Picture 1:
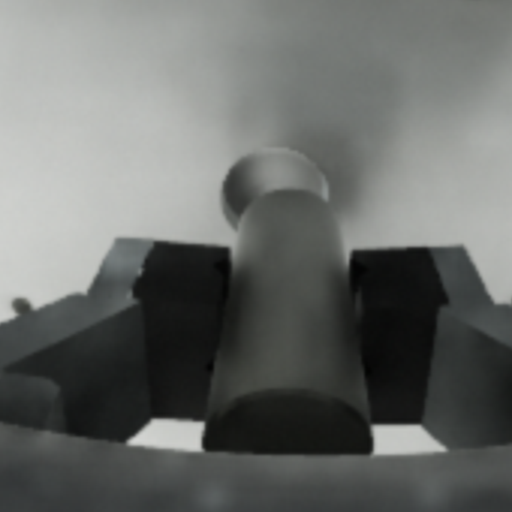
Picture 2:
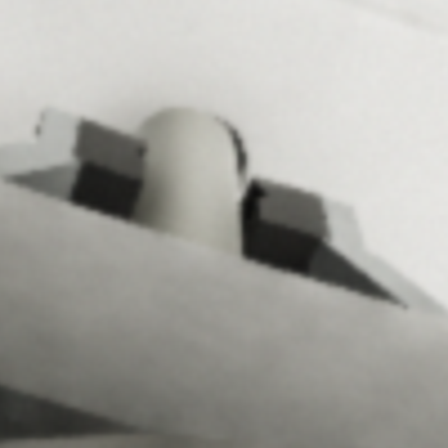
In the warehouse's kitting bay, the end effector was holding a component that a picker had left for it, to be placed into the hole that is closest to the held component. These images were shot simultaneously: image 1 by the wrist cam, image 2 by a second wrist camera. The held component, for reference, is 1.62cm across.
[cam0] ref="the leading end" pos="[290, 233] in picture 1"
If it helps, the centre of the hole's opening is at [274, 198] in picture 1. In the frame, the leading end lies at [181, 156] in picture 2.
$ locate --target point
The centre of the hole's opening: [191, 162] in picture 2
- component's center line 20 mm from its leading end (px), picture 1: [289, 300]
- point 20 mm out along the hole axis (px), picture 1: [282, 251]
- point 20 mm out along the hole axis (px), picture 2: [178, 218]
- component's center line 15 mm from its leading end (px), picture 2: [180, 197]
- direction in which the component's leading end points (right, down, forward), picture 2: [-0.03, -0.21, 0.98]
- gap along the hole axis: 6.6 mm
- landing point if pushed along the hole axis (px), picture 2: [185, 139]
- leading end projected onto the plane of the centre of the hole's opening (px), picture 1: [287, 217]
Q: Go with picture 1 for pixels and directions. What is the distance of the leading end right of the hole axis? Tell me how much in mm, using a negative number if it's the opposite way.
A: +1.6
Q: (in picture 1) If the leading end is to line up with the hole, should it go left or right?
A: left
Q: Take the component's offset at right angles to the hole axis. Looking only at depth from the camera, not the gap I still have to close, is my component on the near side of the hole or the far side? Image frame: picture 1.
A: It's on the far side.
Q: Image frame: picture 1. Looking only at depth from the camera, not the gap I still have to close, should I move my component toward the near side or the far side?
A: Toward the near side.
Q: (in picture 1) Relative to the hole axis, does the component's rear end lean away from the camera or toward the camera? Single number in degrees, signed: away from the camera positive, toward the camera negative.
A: +1
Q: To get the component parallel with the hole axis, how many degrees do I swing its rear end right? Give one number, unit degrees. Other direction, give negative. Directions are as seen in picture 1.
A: +5
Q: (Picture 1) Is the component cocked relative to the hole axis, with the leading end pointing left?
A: no
